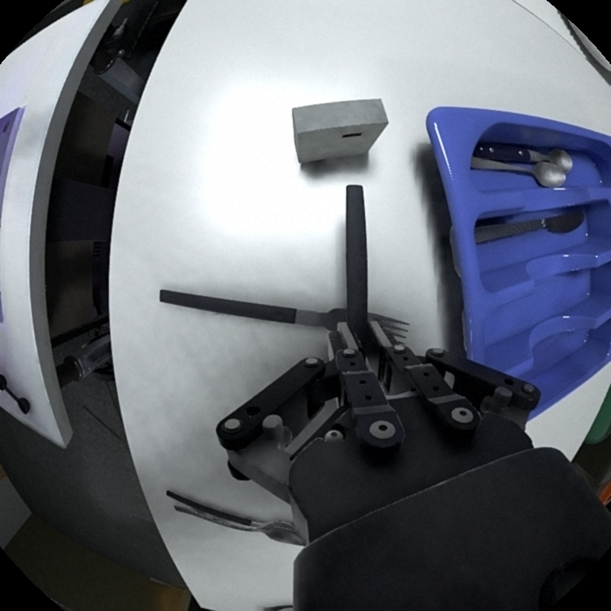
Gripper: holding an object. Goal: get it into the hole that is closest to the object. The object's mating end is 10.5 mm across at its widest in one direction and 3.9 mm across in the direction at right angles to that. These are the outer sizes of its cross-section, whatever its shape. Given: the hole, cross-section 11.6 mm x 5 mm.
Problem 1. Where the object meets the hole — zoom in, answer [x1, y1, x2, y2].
[270, 110, 420, 260]
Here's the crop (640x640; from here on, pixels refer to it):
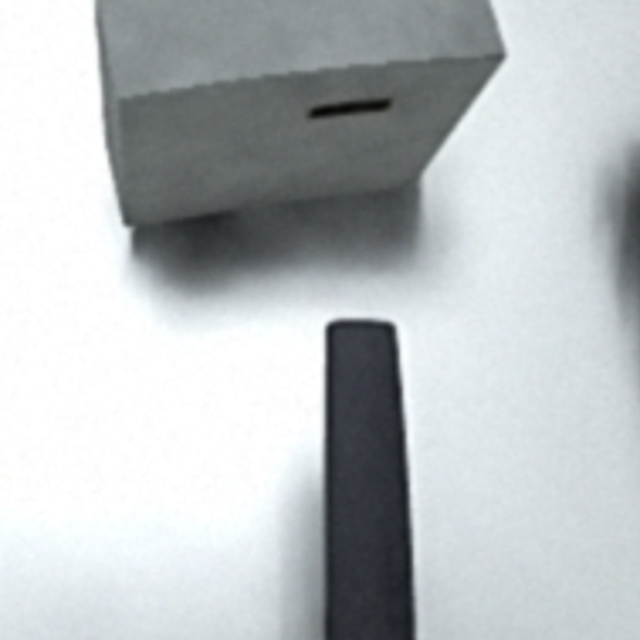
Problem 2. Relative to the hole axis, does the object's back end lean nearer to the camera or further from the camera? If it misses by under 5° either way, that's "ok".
ok
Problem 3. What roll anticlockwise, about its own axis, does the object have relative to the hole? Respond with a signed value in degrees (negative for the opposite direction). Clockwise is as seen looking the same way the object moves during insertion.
-1
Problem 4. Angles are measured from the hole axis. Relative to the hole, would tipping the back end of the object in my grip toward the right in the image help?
Yes
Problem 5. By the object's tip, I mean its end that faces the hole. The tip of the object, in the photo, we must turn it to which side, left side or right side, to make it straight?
left
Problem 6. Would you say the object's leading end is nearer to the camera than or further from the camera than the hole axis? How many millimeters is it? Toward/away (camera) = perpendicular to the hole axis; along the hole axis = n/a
5.2 mm nearer
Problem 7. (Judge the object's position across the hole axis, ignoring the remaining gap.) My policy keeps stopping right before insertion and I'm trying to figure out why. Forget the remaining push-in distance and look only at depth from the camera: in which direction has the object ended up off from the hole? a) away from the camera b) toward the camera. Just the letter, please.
b
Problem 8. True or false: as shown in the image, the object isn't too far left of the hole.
False
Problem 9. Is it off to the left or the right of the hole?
left
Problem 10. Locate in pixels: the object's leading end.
(360,319)
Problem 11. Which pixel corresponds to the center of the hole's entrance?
(350,108)
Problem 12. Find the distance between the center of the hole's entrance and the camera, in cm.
17.3 cm
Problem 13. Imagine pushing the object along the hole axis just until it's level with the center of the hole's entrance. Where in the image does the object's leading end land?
(306,103)
